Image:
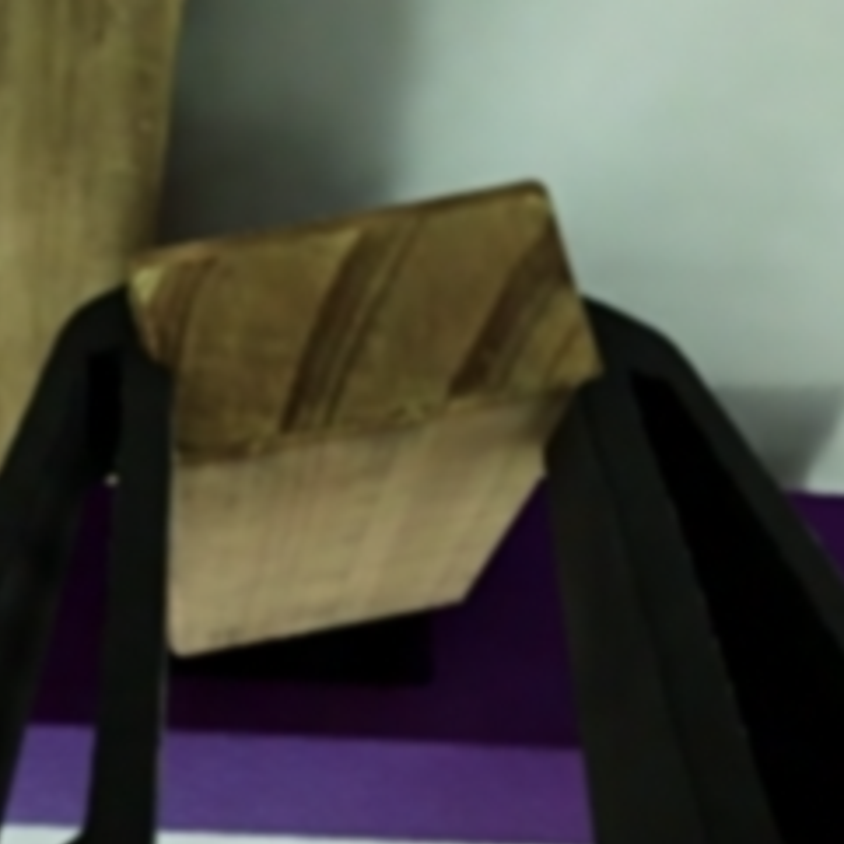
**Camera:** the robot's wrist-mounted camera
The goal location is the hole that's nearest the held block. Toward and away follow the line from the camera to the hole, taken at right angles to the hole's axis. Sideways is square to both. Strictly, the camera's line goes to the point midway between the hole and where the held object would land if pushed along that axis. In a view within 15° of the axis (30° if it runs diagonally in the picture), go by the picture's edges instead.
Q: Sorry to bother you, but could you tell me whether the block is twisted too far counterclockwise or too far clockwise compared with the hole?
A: Counterclockwise
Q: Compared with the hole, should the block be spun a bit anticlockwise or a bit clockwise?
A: clockwise
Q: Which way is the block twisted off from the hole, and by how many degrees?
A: Counterclockwise, 12°
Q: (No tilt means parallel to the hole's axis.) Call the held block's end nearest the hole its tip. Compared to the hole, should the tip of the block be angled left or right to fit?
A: Left.
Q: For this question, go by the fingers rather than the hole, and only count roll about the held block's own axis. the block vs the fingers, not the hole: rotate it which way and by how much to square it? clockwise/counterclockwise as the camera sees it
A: clockwise, 13°
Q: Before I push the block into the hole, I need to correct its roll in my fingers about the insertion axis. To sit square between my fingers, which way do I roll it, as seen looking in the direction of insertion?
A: Clockwise
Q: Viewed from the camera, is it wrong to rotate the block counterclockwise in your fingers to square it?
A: Yes
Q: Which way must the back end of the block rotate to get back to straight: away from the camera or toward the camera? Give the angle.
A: Away from the camera, 10°
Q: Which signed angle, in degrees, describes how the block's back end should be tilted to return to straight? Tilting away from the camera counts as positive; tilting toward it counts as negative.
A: +10°
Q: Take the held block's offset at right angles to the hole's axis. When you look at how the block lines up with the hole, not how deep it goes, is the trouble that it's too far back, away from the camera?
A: Yes
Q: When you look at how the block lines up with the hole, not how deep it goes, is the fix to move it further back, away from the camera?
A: No
